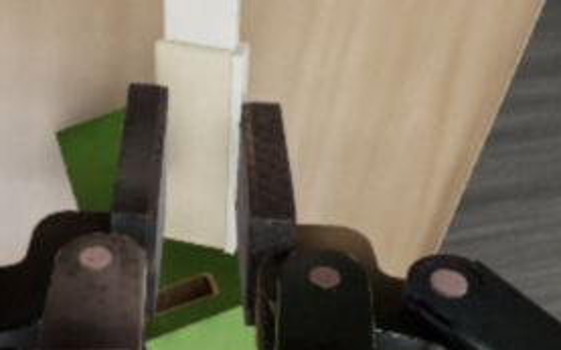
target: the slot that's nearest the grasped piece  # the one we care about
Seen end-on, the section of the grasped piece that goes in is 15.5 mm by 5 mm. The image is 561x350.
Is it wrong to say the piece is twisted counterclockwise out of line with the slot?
Yes

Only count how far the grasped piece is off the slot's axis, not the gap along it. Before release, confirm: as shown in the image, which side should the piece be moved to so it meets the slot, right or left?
Left

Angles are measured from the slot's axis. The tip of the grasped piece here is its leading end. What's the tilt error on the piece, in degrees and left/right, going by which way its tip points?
13° left

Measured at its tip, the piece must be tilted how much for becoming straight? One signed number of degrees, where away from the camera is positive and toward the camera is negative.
+2°

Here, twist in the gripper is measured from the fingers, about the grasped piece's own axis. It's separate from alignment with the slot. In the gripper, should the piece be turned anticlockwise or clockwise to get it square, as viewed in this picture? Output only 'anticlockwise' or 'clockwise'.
anticlockwise

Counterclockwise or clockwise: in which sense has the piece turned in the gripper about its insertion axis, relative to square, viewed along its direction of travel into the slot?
Clockwise

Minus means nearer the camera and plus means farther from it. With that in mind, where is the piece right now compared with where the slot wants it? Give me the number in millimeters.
-4.0 mm

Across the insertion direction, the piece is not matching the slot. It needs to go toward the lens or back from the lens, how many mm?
Back from the lens, 4.0 mm.

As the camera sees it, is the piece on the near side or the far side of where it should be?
the near side
